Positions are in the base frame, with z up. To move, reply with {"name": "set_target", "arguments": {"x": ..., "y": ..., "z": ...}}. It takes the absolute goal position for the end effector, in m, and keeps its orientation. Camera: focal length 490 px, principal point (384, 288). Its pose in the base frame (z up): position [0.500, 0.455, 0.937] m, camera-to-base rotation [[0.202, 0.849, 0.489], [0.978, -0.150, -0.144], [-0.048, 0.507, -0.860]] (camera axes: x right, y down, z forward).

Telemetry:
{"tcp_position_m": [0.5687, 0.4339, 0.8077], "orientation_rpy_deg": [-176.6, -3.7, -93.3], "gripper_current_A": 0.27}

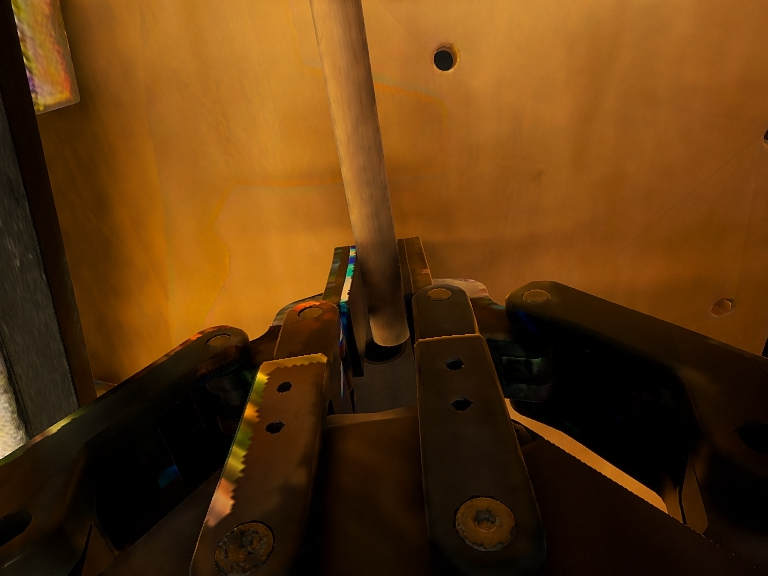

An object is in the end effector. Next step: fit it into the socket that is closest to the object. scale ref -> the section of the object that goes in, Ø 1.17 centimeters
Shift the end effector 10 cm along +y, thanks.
{"name": "set_target", "arguments": {"x": 0.5687, "y": 0.5339, "z": 0.8077}}
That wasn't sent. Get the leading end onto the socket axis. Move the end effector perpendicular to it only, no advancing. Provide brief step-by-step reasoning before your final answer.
Now at [0.5687, 0.4339, 0.8077]
Move by [0.0000, -0.0036, 0.0004]
x: 0.5687 + 0.0000 = 0.5687
y: 0.4339 - 0.0036 = 0.4303
z: 0.8077 + 0.0004 = 0.8081
=> {"name": "set_target", "arguments": {"x": 0.5687, "y": 0.4303, "z": 0.8081}}
